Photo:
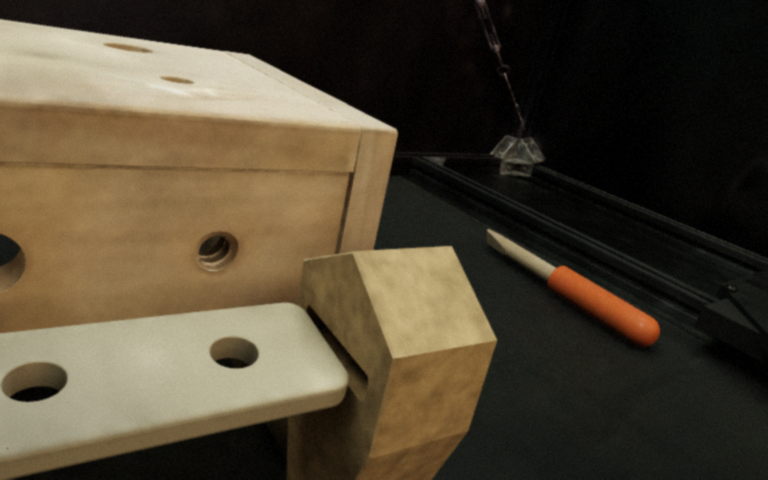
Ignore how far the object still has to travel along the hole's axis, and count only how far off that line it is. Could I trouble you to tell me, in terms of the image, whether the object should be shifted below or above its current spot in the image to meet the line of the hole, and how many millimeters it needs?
Below, 0.6 mm
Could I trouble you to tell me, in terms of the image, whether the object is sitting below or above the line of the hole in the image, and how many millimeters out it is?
Above, 0.6 mm
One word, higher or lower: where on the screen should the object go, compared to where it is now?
lower
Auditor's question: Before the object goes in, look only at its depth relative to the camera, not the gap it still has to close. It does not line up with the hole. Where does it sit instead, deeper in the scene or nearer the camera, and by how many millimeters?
Deeper in the scene, 1.5 mm
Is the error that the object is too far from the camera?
Yes
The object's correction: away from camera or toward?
Toward the camera.
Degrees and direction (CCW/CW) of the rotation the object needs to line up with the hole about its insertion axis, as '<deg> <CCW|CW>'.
6.3 CCW
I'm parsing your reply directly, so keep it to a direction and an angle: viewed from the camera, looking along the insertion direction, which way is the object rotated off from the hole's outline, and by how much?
clockwise 6.3°
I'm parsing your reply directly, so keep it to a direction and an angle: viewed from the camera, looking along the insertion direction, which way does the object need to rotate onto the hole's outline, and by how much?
counterclockwise 6.3°
